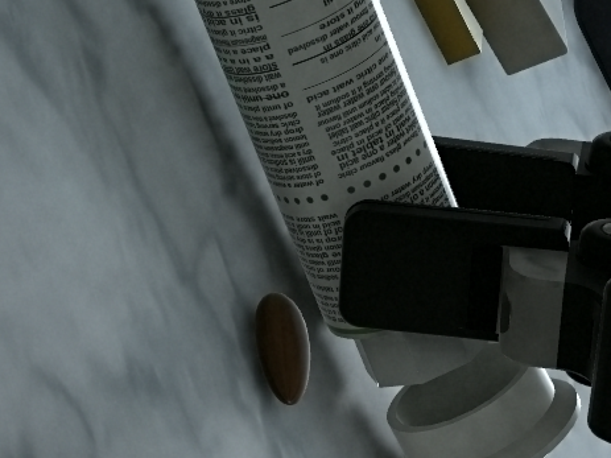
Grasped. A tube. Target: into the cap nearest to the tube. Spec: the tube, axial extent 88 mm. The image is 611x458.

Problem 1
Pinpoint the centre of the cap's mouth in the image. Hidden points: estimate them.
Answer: (459, 384)
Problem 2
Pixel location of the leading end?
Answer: (430, 354)
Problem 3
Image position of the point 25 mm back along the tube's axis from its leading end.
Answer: (380, 229)
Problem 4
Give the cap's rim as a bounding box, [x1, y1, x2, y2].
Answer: [395, 342, 524, 426]
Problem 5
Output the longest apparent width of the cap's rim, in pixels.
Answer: 143
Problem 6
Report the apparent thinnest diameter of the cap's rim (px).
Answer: 56
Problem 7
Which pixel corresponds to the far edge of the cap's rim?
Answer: (446, 359)
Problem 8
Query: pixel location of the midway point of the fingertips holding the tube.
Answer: (351, 220)
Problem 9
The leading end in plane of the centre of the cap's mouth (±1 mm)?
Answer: no
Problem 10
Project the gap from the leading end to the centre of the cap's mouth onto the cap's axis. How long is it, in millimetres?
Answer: 7.2 mm
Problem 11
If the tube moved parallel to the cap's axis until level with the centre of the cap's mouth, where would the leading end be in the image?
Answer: (448, 387)
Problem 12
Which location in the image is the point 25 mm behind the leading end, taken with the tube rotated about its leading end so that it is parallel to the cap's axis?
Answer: (366, 236)
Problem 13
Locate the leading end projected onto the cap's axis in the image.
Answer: (441, 350)
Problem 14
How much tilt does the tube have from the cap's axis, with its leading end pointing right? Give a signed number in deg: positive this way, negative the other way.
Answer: -6.2
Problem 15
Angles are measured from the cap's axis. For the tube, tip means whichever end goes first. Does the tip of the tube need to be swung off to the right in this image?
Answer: Yes.
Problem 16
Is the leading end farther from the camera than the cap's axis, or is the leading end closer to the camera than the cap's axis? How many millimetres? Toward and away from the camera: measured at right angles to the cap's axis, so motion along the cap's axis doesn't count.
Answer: 1.0 mm farther
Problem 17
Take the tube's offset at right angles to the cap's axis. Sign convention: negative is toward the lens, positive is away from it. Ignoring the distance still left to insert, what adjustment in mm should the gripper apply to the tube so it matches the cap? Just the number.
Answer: -1.0
